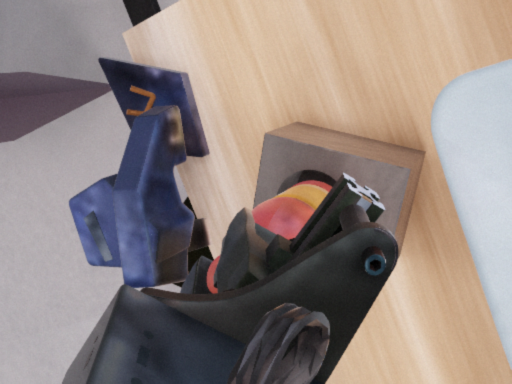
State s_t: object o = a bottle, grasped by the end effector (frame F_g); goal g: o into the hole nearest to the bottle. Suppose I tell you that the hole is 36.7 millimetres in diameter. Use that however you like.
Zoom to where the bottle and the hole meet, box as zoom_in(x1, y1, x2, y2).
zoom_in(250, 130, 390, 270)
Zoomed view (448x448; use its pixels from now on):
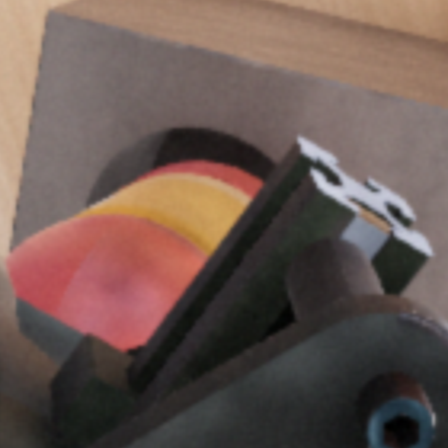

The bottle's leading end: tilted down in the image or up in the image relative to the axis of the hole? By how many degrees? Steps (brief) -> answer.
Leading end at [203, 270]
30 mm back along its center line: [153, 314]
If it were straight, that would be at [130, 330]
The difference has a component of 18.9 px up in the image
At about 7.18 px/mm, that's 18.9 / 7.18 = 2.6 mm
Its tail end leans asin(2.6 / 30) = 5° that way, so its leading end points down in the image
Final answer: 5 degrees down

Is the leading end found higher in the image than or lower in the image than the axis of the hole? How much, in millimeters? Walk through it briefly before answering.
Leading end at [203, 270], hole at [196, 248]
Gap along the axis ≈ 3.4 mm
Pushed straight in, it lands at [210, 264]
Its miss has a component of 14.5 px down in the image
Scale that way ≈ 6.45 px/mm
Offset = 14.5 / 6.45 = 2.2 mm
Final answer: 2.2 mm lower

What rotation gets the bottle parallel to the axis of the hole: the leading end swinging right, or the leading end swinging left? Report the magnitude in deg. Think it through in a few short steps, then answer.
Leading end at [203, 270]
30 mm back along its center line: [153, 314]
If it were straight, that would be at [130, 330]
The difference has a component of 21.7 px right
At about 7.16 px/mm, that's 21.7 / 7.16 = 3.0 mm
Its tail end leans asin(3.0 / 30) = 6° that way, so its leading end points left
Final answer: 6 degrees right

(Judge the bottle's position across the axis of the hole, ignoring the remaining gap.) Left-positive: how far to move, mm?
2.3 mm

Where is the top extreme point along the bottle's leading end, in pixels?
[208, 160]

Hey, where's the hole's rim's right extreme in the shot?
[316, 262]

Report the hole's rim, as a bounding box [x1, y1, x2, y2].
[82, 127, 316, 365]

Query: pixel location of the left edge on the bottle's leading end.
[96, 259]

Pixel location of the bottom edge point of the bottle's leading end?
[198, 378]

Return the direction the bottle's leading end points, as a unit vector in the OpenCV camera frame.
[0.31, -0.15, 0.94]

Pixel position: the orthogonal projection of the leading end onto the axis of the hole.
[188, 254]
